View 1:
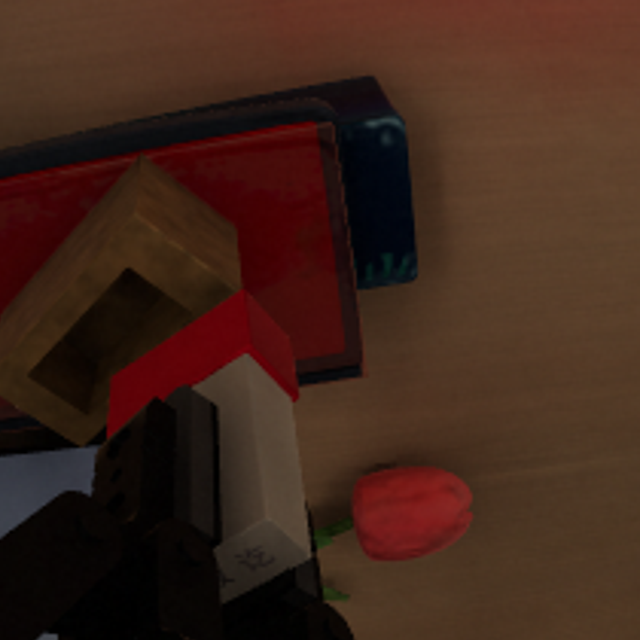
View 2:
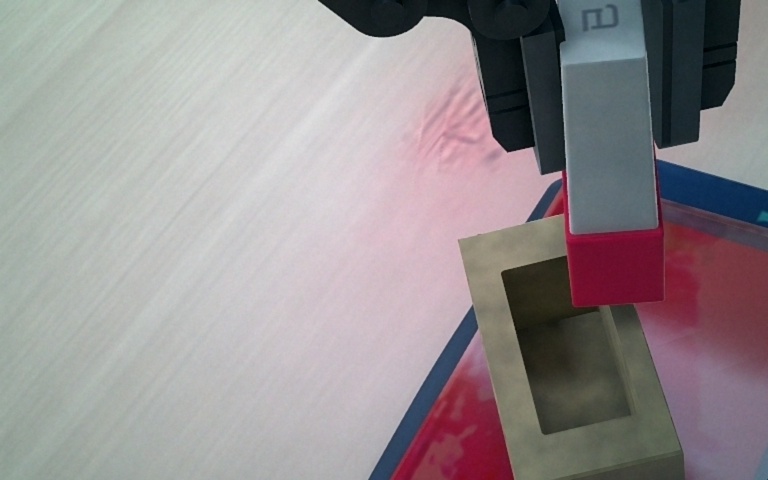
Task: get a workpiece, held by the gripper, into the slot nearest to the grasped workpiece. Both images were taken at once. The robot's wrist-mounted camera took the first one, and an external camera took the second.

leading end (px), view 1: (199, 357)
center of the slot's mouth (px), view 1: (107, 345)
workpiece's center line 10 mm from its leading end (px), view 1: (200, 385)
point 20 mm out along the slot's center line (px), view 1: (101, 398)
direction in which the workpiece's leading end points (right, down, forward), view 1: [-0.02, -0.57, 0.82]
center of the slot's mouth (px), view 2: (567, 338)
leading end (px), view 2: (612, 226)
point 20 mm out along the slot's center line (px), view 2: (558, 280)
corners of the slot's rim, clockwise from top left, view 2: (500, 271), (591, 249), (642, 412), (542, 435)
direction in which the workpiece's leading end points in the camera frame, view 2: [0.17, 0.60, 0.78]
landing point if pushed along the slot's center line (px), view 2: (615, 256)
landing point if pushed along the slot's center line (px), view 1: (198, 332)

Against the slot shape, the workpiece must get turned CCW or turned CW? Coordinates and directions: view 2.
CCW

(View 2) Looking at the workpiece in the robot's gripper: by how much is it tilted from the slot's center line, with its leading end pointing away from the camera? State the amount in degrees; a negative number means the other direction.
0

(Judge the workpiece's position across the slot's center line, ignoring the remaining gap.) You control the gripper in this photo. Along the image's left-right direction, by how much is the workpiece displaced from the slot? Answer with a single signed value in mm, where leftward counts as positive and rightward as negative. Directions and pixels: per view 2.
-11 mm

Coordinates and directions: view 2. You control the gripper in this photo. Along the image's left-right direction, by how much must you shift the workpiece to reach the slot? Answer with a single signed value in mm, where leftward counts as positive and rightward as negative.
+11 mm

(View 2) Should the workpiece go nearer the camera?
Yes

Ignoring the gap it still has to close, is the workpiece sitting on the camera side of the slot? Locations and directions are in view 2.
No

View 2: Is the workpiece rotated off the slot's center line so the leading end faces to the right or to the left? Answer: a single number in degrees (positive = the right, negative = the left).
-1

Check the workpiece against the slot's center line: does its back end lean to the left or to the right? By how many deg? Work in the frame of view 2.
right, 1 degree
